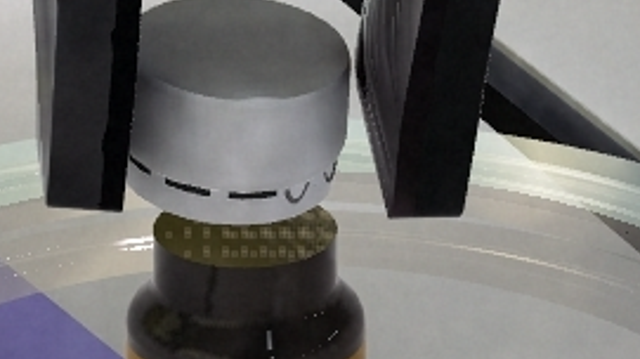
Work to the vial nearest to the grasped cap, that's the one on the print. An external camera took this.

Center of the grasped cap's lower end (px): [226, 168]
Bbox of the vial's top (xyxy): [152, 190, 337, 267]
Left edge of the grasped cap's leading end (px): [117, 161]
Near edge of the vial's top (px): [245, 268]
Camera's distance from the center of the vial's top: 26.8 cm
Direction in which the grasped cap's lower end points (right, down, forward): [-0.08, 0.87, 0.49]
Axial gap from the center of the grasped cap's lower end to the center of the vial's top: 8.8 mm
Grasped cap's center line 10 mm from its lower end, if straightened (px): [225, 70]
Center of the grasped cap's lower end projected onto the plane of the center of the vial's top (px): [226, 252]
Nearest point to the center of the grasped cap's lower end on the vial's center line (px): [244, 145]

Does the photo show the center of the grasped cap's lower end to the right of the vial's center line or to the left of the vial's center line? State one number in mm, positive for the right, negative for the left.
-1.8

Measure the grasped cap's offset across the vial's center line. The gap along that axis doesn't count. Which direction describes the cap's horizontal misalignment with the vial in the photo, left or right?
Left

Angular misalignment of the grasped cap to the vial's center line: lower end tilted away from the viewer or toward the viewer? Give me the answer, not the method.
Away

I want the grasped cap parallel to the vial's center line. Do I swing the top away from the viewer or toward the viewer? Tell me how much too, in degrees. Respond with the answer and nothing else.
Away, 7°

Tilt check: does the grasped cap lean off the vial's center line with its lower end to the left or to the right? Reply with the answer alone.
Left

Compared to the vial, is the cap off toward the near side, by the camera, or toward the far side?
Toward the near side, 5.6 mm.

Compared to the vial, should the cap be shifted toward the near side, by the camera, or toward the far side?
Toward the far side, 5.6 mm.
